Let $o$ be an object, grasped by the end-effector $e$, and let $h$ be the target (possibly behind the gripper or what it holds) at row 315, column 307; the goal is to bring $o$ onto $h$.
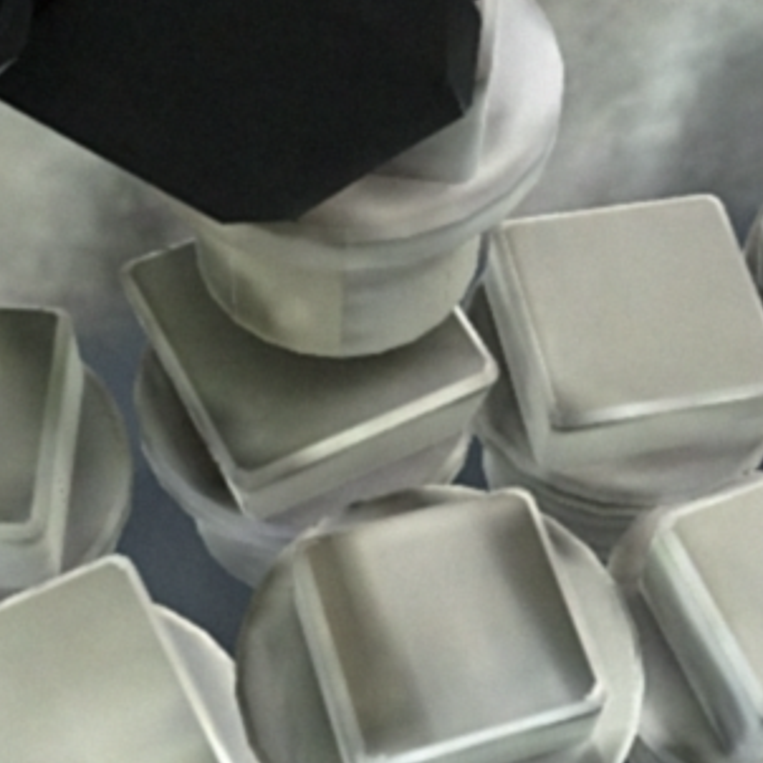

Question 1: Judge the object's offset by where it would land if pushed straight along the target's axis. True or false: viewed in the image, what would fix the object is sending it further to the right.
False

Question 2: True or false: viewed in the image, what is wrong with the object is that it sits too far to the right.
True

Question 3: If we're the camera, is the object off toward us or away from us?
away from us

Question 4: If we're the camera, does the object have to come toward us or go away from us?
toward us
